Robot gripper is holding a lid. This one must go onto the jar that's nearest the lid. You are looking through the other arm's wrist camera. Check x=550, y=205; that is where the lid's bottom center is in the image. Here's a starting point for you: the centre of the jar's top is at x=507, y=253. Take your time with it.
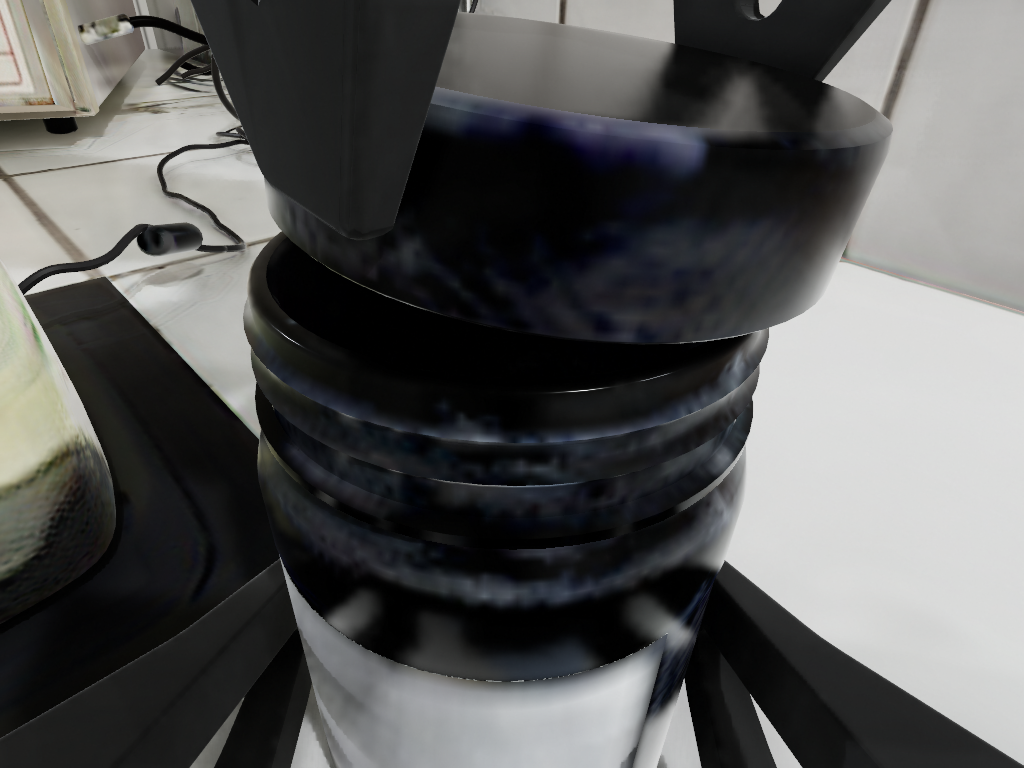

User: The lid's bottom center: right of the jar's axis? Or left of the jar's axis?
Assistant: Right

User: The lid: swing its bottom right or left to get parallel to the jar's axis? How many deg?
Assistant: Right, 5.6°

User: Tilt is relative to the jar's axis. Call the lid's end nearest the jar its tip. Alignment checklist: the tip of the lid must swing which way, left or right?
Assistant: right

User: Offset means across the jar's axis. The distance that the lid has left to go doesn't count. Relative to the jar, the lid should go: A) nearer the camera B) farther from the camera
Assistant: A

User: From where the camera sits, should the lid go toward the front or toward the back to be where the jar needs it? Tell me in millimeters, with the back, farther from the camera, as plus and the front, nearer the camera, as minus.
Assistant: -7 mm

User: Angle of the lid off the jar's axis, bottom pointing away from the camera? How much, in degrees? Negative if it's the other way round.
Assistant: 1.1

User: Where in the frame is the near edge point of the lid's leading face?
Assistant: x=554, y=343

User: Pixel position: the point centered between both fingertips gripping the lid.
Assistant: x=580, y=163

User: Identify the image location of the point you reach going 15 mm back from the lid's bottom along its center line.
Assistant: x=572, y=71

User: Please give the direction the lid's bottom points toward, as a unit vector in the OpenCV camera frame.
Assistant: [-0.12, 0.81, 0.57]

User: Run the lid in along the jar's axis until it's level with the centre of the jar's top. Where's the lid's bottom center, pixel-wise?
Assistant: x=549, y=233
